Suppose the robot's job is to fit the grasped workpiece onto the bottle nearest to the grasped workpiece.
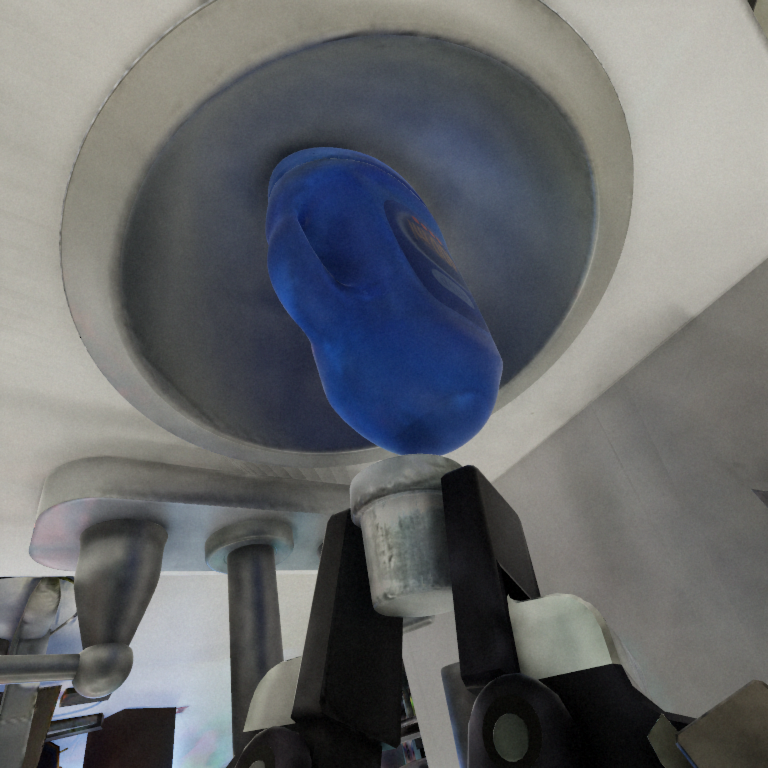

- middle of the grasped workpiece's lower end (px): (408, 483)
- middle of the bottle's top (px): (433, 437)
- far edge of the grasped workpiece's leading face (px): (418, 507)
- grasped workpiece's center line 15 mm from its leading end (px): (418, 553)
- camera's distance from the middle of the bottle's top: 10.8 cm
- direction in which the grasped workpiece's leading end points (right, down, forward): [-0.09, -0.76, 0.64]
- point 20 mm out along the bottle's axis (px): (464, 514)
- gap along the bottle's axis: 10.4 mm
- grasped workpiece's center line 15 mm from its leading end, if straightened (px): (429, 549)
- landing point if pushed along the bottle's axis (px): (395, 445)
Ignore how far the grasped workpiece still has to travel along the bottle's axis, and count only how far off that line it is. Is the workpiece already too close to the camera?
Yes
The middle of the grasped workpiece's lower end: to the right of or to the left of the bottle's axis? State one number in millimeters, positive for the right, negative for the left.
-8.9
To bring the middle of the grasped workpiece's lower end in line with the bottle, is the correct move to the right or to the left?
right
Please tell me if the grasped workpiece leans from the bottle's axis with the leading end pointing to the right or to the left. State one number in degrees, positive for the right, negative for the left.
9
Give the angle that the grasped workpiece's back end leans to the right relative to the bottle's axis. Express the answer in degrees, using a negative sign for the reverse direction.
-9
